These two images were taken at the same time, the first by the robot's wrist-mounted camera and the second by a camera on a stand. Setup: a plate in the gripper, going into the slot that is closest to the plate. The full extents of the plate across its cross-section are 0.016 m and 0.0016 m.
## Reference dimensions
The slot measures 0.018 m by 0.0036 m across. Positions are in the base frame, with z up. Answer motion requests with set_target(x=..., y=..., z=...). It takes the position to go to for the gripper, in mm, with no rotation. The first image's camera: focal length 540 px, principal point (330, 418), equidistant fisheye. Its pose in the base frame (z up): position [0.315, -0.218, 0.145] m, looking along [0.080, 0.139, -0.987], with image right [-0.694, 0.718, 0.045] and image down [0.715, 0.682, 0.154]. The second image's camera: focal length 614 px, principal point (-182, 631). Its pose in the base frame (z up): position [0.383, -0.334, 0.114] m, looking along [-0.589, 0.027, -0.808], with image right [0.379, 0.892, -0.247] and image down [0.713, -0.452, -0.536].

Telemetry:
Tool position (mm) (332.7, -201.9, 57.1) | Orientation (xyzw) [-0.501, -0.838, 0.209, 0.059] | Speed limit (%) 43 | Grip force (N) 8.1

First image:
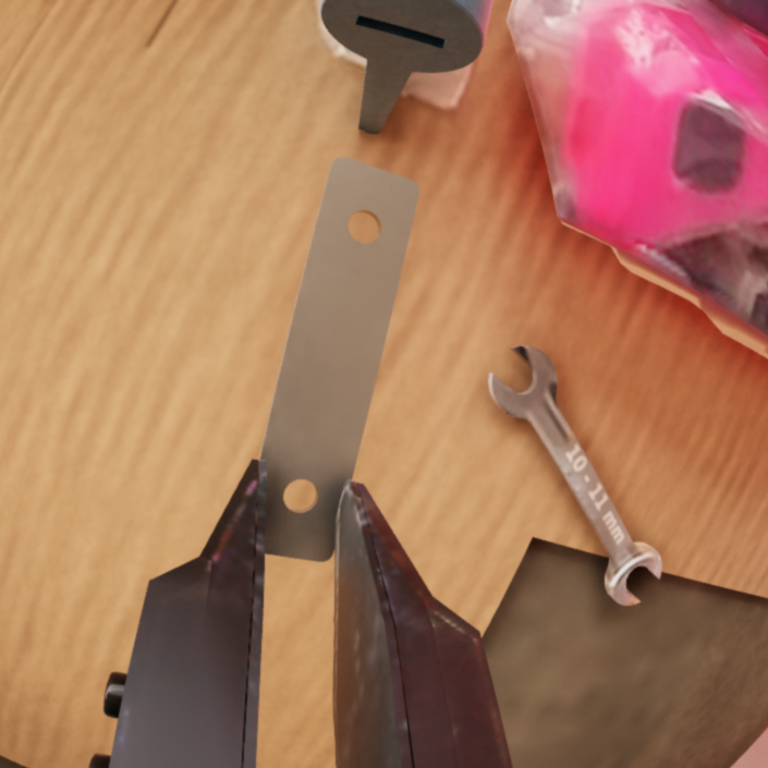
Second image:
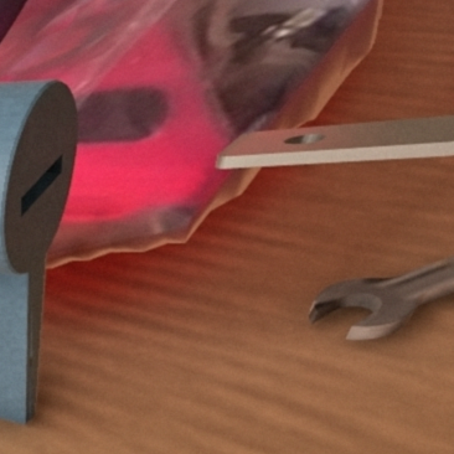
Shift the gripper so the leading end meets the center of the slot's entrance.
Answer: set_target(x=305.3, y=-220.2, z=51.8)
